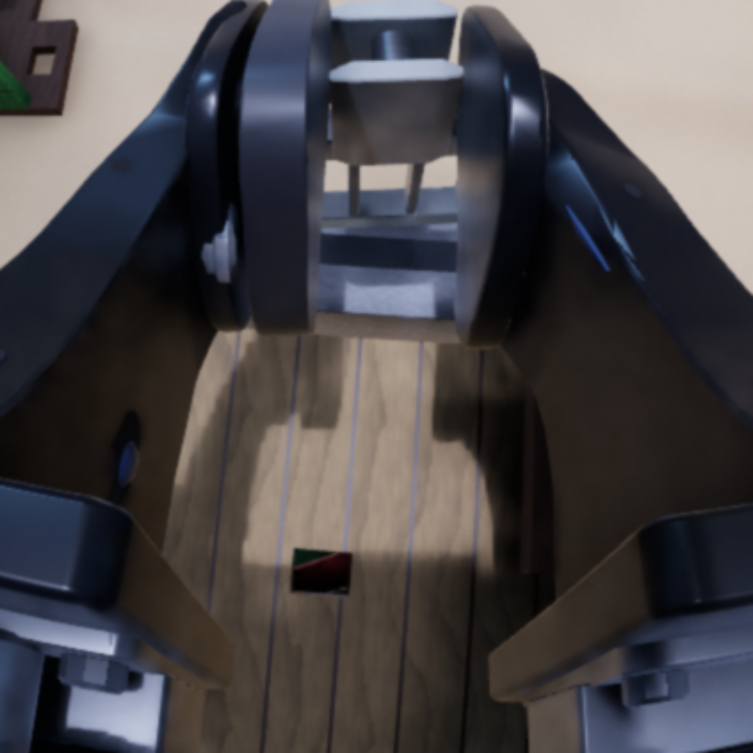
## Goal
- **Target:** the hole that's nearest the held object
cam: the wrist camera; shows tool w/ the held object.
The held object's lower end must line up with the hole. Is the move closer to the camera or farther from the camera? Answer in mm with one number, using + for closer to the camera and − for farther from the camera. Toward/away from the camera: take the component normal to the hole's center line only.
2
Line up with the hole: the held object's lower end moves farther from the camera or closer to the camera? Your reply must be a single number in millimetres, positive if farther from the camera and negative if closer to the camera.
-2
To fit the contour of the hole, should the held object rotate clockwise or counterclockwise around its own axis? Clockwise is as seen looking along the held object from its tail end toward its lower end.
clockwise
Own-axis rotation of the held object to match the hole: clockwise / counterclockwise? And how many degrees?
6° clockwise
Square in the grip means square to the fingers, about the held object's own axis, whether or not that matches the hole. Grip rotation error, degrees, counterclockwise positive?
+5°
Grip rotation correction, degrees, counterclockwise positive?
-5°
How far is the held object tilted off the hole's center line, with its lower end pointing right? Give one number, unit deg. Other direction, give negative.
0
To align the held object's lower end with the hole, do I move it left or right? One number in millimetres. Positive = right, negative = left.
2
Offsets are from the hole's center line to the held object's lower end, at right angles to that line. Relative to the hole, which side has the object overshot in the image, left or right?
Left
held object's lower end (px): (380, 219)
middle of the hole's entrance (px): (387, 253)
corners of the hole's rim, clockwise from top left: (288, 230), (487, 243), (486, 274), (285, 261)
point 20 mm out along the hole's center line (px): (390, 220)
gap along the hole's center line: 14 mm
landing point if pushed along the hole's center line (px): (378, 242)
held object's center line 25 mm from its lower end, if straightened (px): (384, 168)
